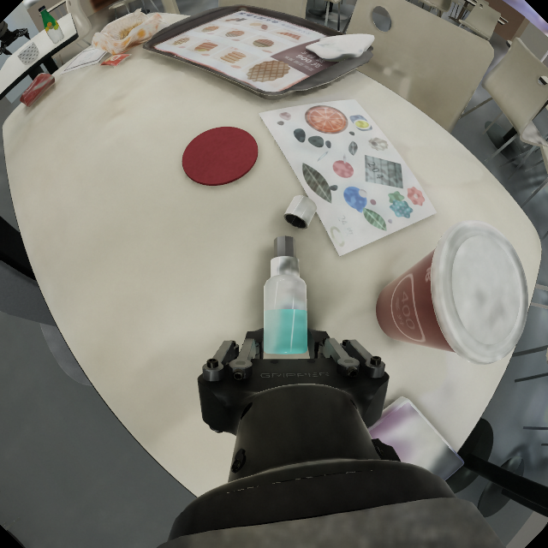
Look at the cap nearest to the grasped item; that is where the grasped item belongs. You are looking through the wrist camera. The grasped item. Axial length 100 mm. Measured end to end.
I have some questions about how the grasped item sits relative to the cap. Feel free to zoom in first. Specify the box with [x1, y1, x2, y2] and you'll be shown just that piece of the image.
[200, 180, 350, 330]
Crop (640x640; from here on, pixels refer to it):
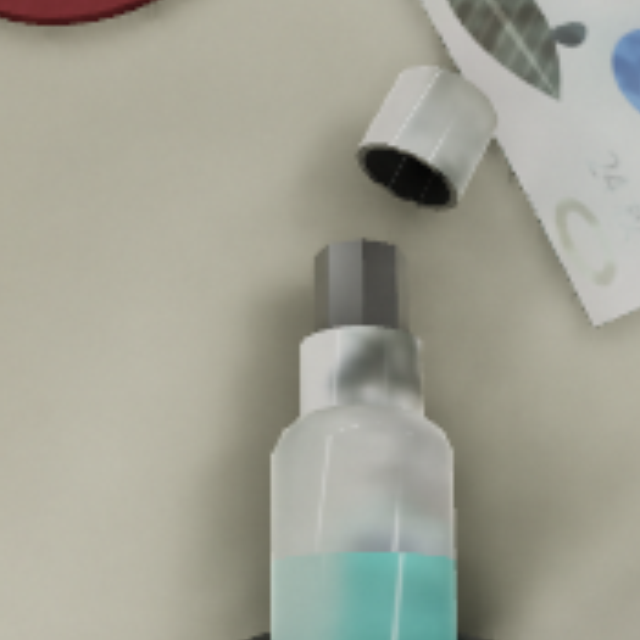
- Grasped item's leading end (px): (360, 257)
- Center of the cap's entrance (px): (406, 177)
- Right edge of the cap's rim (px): (450, 201)
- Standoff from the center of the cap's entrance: 21.4 mm
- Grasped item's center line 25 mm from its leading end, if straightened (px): (306, 357)
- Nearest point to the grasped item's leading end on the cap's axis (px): (363, 258)
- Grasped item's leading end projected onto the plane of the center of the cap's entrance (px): (403, 177)
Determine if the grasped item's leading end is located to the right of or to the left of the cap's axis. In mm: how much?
0.7 mm left
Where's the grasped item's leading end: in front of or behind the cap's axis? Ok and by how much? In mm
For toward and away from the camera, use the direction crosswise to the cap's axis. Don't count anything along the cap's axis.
0.5 mm behind
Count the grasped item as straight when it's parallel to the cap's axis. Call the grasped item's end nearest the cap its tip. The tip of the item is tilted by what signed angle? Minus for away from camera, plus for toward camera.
-6°
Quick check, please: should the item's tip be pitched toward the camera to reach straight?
Yes
